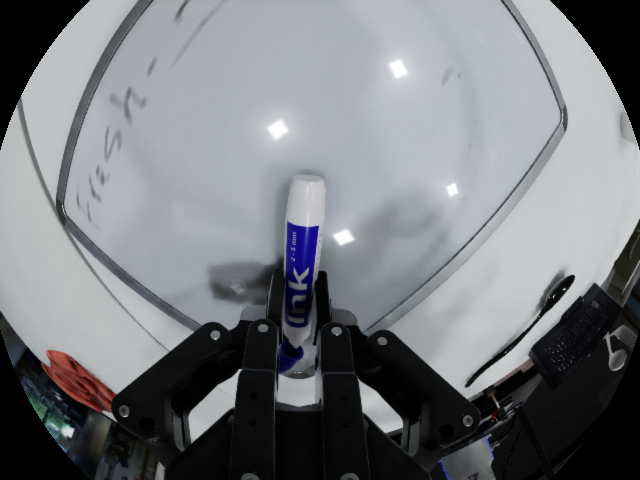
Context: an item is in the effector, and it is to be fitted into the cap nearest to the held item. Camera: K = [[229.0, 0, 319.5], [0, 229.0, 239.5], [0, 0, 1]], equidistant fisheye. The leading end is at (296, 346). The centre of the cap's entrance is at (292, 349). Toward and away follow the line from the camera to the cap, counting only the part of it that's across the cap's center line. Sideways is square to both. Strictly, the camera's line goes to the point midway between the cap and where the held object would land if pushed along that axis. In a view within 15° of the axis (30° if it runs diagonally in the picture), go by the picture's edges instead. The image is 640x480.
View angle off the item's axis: 34°
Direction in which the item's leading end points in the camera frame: [-0.11, 0.87, 0.48]
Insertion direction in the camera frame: [-0.52, 0.78, 0.34]
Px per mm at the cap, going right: 1.4
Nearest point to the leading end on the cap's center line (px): (295, 346)
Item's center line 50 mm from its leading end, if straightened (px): (335, 300)
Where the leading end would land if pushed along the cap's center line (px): (293, 349)
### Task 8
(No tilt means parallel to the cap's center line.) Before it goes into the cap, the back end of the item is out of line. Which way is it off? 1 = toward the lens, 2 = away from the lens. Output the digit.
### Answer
1
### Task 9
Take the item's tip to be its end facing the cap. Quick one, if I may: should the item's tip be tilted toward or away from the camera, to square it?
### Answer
Toward
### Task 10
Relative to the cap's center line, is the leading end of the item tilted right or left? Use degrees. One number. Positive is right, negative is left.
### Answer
20
